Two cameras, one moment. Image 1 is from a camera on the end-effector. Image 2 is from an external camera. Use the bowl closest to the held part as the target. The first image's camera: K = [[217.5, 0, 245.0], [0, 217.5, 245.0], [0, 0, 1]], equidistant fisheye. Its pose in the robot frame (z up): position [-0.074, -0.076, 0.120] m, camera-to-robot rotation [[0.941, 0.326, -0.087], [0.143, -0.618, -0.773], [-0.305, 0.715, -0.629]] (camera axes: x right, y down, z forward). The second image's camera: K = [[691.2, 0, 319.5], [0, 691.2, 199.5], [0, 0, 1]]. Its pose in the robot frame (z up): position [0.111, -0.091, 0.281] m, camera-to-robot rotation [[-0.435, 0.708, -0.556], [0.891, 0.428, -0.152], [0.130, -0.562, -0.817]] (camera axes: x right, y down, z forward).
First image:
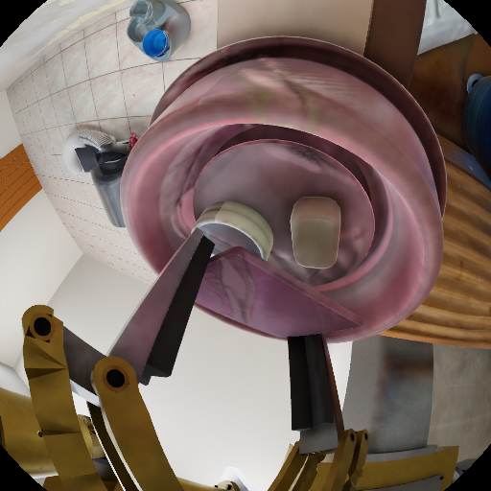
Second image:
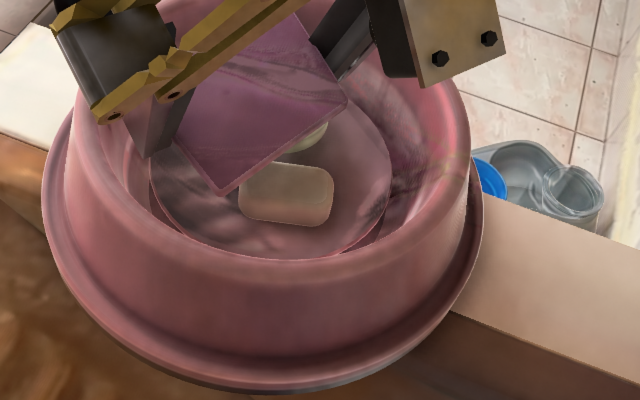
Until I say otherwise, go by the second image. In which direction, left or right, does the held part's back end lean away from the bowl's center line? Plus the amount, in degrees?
0°
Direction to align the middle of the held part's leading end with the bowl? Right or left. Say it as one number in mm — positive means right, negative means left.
+13
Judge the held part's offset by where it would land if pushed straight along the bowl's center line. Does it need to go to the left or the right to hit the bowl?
right
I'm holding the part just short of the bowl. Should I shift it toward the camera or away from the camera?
I should shift it toward the camera.
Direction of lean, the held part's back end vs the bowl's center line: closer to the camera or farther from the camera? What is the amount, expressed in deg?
0°
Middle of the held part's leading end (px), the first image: (257, 298)
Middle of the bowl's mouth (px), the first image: (259, 282)
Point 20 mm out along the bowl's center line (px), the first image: (246, 318)
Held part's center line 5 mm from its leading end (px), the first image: (254, 306)
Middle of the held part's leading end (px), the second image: (248, 92)
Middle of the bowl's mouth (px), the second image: (278, 104)
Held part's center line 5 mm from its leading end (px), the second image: (249, 84)
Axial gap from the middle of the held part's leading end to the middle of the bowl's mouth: 2 mm
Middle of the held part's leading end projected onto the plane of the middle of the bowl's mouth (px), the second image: (248, 95)
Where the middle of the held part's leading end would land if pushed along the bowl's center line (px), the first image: (258, 295)
